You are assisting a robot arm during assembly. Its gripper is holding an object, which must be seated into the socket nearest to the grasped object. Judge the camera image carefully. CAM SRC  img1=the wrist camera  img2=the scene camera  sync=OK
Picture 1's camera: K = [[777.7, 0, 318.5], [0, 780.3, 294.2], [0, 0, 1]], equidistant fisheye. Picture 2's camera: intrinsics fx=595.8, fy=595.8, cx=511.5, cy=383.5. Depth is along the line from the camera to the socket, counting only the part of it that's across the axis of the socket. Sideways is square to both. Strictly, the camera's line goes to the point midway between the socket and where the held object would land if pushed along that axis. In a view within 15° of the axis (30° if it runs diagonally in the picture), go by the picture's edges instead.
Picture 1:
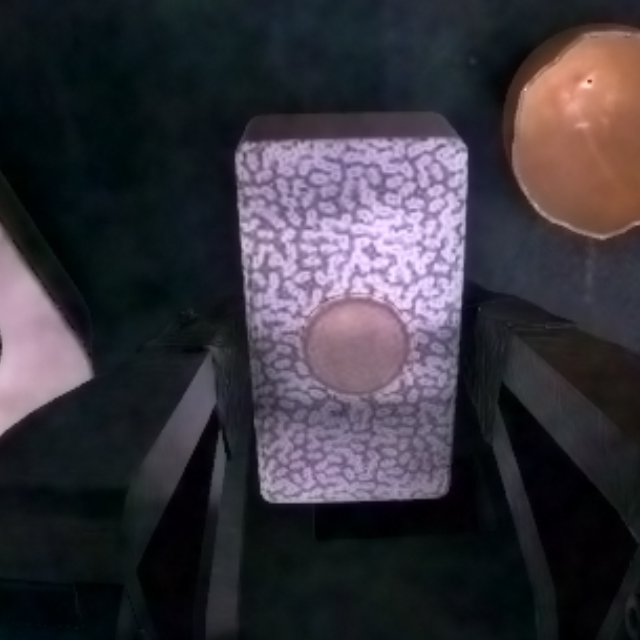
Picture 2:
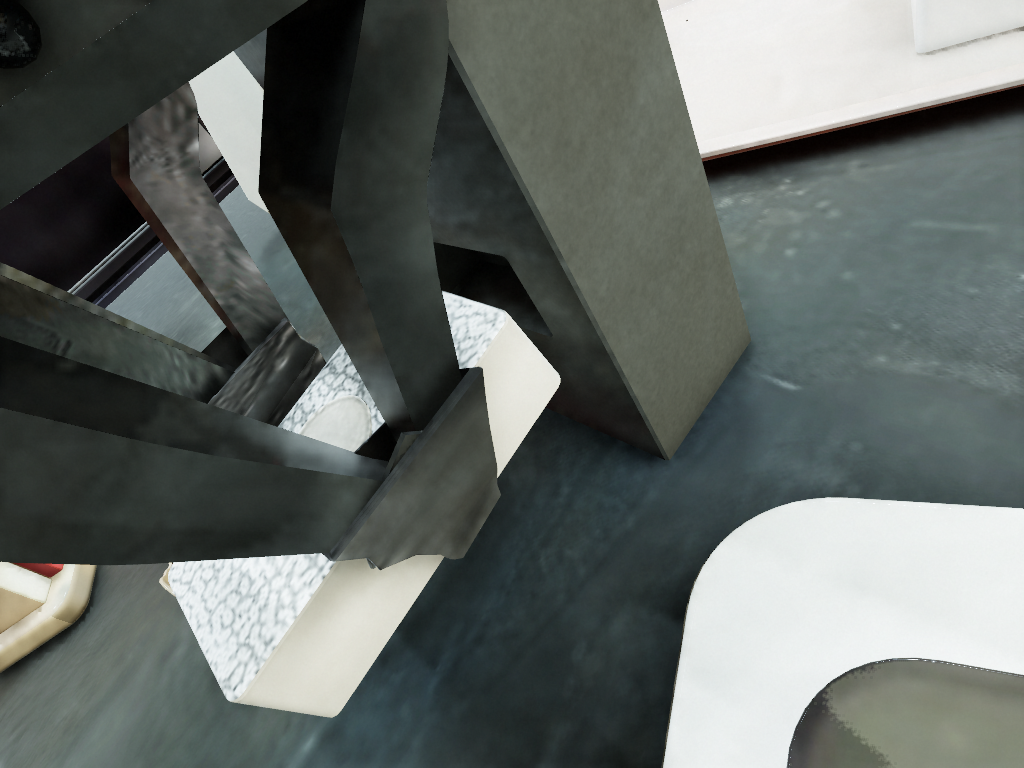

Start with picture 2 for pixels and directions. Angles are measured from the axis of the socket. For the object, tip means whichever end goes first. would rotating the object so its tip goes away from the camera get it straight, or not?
yes
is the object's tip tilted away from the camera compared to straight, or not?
no
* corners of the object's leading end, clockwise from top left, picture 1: (268, 442), (433, 437), (447, 499), (263, 505)
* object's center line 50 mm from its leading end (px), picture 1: (352, 239)
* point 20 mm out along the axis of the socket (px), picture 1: (405, 426)
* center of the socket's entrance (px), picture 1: (401, 497)
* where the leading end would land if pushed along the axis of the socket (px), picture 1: (353, 498)
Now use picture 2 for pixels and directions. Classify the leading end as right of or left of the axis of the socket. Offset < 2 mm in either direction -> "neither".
right
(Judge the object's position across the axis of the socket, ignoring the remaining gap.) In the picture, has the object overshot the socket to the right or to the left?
It has overshot to the right.
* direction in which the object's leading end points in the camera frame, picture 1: [0.02, 0.91, 0.42]
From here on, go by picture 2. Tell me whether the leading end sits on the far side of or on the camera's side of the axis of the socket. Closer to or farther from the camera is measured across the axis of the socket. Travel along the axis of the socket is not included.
camera's side
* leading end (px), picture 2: (476, 323)
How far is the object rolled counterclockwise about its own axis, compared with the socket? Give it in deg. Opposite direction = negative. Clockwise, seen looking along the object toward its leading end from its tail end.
0
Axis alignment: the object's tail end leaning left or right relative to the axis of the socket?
right
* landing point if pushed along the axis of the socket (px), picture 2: (502, 293)
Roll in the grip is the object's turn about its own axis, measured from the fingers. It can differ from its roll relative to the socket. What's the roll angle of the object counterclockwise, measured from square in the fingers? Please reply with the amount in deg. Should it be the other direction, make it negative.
0
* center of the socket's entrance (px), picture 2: (470, 283)
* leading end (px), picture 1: (353, 470)
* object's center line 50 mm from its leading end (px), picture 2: (316, 543)
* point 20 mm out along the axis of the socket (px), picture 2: (408, 353)
